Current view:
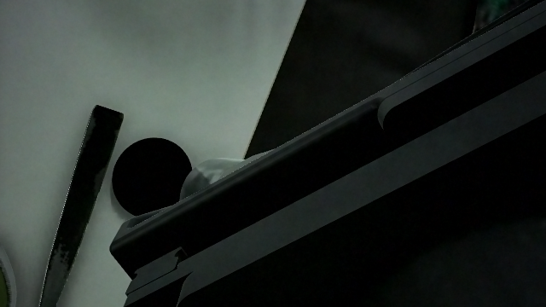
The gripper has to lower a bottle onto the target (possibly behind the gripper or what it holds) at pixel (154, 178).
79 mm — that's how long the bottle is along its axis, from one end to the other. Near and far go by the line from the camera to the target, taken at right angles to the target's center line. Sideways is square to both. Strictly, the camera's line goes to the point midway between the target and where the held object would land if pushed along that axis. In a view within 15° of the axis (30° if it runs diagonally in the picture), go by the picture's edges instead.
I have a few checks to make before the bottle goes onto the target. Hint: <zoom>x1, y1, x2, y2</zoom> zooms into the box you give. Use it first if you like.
<zoom>60, 37, 330, 307</zoom>
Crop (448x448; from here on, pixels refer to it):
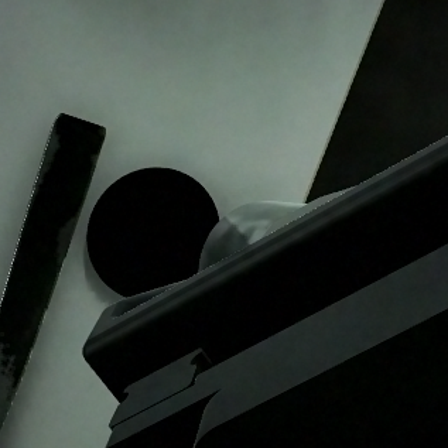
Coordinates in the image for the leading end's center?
(264, 269)
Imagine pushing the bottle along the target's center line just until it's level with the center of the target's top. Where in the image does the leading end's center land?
(230, 254)
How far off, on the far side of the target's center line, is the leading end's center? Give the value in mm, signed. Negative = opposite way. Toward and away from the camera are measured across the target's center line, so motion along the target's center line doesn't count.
19.8
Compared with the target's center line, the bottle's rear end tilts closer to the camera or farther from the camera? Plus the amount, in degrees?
3 degrees closer
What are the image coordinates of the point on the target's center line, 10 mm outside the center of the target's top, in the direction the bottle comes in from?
(170, 242)
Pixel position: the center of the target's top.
(156, 235)
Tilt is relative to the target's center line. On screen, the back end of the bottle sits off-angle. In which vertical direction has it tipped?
Up
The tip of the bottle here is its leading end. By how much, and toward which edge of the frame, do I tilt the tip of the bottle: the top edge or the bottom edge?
4° toward the top edge
